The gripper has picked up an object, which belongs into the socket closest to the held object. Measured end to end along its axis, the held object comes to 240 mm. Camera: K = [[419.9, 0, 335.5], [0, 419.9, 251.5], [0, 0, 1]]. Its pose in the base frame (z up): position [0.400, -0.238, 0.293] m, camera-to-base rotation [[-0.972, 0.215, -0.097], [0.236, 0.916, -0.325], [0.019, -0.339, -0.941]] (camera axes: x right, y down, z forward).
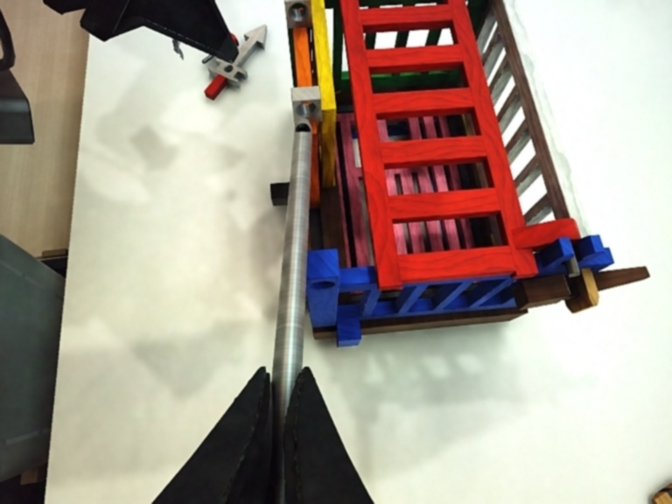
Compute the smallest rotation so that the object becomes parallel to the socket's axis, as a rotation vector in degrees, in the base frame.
[-20, 3, 5]

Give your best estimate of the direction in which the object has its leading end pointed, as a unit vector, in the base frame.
[-0.22, -0.91, -0.35]

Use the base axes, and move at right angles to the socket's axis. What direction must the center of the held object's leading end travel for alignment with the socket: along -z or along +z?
-z

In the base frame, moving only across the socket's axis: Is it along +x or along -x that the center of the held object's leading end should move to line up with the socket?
-x

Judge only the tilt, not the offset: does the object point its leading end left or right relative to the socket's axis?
Right

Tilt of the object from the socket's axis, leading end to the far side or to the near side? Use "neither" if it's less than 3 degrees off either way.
Far side

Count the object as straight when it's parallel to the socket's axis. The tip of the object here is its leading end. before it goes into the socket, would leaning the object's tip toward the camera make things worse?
no

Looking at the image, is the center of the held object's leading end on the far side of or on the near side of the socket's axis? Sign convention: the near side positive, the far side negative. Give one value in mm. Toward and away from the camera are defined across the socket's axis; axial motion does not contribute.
+11.6

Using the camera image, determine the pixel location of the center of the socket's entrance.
(307, 109)

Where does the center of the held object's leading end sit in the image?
(304, 122)

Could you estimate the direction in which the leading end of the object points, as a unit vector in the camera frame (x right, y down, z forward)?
[-0.01, -0.76, 0.65]

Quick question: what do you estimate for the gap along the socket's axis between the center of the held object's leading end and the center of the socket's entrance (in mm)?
16.2 mm

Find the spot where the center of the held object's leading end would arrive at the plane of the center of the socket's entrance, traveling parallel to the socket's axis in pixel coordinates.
(301, 93)

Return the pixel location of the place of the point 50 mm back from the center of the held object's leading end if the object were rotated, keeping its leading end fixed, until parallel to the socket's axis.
(312, 223)
